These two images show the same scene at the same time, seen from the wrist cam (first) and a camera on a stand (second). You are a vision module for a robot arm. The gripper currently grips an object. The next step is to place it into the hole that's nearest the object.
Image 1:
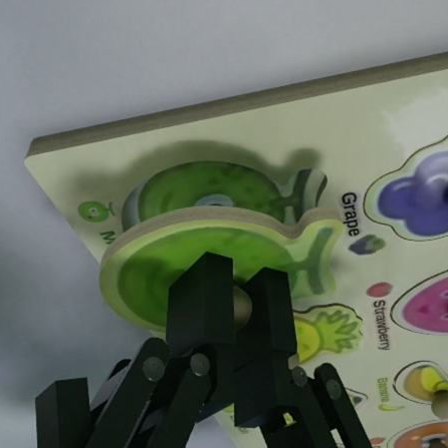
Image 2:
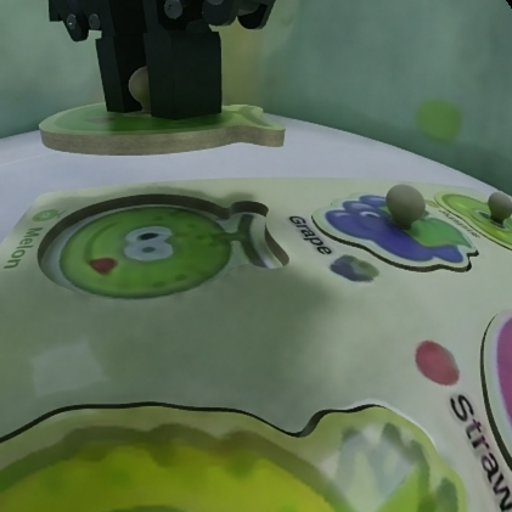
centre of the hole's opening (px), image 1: (232, 223)
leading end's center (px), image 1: (231, 264)
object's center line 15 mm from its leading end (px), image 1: (236, 319)
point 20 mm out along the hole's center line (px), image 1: (233, 279)
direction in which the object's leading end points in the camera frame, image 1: [-0.17, -0.73, 0.66]
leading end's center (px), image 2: (167, 124)
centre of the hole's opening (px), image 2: (167, 228)
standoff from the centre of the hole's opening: 24.0 mm
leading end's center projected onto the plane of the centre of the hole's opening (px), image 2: (172, 209)
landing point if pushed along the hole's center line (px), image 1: (230, 195)
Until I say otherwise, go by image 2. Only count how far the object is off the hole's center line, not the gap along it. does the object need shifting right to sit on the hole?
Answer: no
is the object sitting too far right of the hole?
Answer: yes
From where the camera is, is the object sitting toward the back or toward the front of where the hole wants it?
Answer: back
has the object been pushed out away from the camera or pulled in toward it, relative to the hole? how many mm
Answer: pushed out away from the camera, 12.3 mm
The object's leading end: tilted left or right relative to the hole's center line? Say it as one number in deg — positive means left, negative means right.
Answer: 3
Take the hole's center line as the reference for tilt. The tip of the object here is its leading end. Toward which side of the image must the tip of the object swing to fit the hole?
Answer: Right
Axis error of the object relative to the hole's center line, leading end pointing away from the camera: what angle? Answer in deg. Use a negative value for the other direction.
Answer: 4
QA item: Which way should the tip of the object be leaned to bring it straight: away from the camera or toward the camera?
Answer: The tip should be leaned 4° toward the camera.
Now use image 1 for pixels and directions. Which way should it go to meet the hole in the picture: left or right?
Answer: Right
